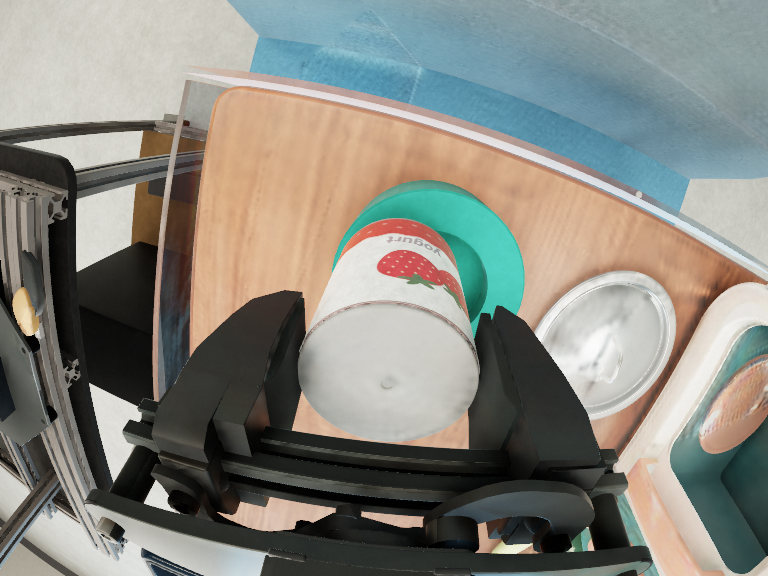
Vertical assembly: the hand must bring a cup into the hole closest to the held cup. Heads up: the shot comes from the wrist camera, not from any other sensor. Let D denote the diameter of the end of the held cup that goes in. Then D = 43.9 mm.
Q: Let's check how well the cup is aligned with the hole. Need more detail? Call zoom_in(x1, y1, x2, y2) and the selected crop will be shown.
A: zoom_in(310, 100, 660, 450)
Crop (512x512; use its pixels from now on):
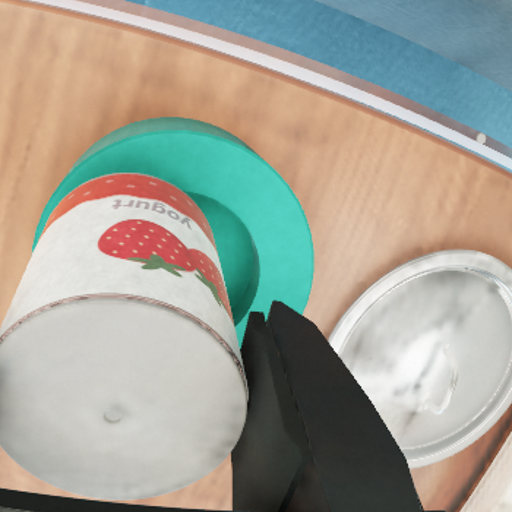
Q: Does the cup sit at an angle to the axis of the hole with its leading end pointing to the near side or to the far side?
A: near side
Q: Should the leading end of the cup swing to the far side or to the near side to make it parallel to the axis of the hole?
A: far side
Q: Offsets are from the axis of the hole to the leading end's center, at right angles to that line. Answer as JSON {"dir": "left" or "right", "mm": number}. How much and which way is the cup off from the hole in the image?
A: {"dir": "left", "mm": 11.9}
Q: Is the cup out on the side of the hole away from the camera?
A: No
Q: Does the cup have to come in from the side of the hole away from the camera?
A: No
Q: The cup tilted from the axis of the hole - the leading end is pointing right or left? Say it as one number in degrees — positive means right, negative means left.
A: 0
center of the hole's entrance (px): x=173, y=275
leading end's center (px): x=128, y=253
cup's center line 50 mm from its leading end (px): x=116, y=378
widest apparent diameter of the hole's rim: 173 px
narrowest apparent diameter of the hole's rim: 161 px
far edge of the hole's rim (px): x=172, y=352
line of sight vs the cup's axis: 26 degrees
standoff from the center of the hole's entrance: 5.7 mm
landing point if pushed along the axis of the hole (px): x=129, y=246
